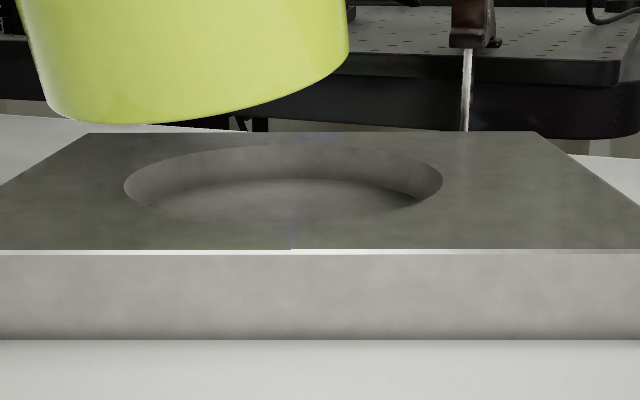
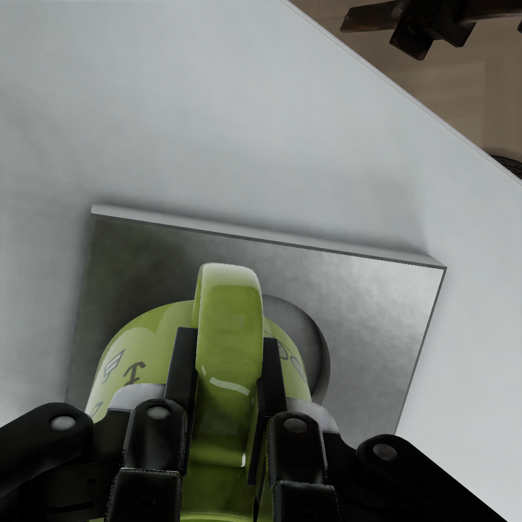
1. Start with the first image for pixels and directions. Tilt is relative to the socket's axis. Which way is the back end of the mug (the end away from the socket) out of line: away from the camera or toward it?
Toward it

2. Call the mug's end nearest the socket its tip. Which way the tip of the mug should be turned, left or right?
It should be turned to the left.

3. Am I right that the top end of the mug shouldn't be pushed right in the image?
No

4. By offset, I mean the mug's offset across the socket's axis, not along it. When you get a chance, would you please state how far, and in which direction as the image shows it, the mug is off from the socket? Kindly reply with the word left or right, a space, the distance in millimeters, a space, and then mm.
left 22 mm

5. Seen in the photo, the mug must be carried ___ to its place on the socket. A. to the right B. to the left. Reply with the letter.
A

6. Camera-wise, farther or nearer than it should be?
Farther

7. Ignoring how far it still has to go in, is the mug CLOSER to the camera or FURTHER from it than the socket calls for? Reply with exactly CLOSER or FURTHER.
FURTHER

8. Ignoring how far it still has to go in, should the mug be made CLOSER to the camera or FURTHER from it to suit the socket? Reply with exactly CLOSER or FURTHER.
CLOSER
